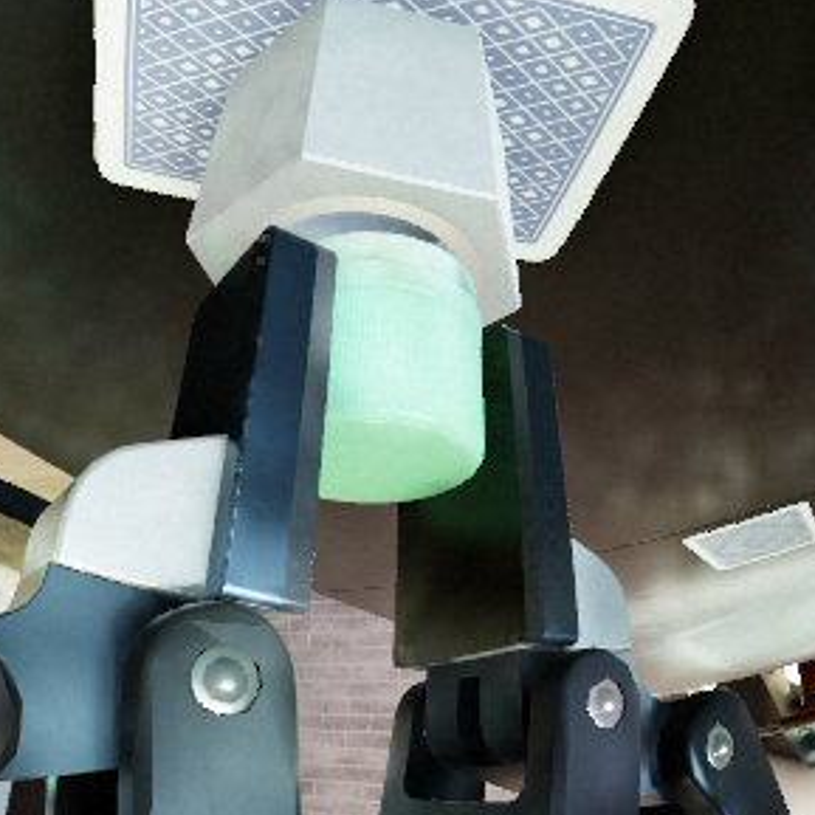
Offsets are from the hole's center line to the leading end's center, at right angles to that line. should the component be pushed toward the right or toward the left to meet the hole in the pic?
toward the left
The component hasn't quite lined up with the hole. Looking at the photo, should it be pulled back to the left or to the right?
It should be pulled back to the left.
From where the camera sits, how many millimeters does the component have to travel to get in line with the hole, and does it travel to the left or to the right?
1.9 mm, to the left
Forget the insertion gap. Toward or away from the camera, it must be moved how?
Away from the camera
